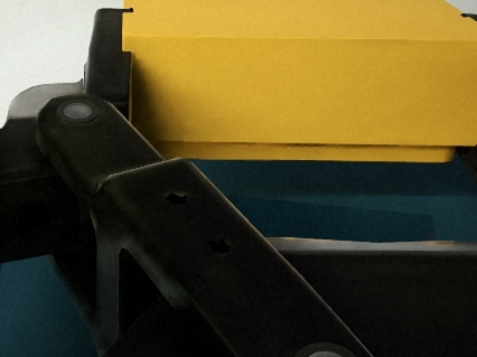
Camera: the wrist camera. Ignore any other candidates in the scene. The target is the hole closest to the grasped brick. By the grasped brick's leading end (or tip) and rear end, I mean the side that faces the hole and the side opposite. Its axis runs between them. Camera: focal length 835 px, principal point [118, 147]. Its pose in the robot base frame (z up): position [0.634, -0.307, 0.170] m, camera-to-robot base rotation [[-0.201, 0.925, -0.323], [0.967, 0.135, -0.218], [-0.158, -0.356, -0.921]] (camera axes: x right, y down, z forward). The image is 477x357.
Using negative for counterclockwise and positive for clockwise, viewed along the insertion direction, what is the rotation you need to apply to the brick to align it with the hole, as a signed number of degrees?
+9°

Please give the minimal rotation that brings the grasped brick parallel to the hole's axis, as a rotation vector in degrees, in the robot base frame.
[-1, 10, -1]

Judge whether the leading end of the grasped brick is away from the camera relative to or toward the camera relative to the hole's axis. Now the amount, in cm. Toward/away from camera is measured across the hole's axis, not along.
Away, 1.0 cm

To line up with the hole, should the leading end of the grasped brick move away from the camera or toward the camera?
Toward

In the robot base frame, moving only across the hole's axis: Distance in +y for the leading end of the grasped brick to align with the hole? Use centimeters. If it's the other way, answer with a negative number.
0.1

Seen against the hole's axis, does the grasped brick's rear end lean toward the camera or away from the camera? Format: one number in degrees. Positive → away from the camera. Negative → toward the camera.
10

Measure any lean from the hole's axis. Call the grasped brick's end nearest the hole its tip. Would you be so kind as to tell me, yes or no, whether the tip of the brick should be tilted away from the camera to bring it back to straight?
Yes

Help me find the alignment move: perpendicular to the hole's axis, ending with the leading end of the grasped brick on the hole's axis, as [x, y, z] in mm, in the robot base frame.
[8.3, 0.6, 6.2]

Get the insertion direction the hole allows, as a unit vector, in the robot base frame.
[0.60, 0.00, -0.80]

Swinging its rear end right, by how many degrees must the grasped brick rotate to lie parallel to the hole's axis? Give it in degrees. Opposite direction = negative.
1

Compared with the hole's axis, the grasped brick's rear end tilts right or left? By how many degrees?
Left, 1°
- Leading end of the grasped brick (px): [284, 134]
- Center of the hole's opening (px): [272, 248]
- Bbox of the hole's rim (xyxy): [96, 185, 456, 326]
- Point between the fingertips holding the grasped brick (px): [282, 42]
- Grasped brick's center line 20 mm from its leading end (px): [294, 34]
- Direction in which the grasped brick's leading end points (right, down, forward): [-0.01, 0.92, 0.39]
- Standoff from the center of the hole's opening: 2.0 cm
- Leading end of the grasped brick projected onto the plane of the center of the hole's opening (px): [274, 216]
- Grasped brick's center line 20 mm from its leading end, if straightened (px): [295, 41]
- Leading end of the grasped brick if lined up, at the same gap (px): [282, 163]
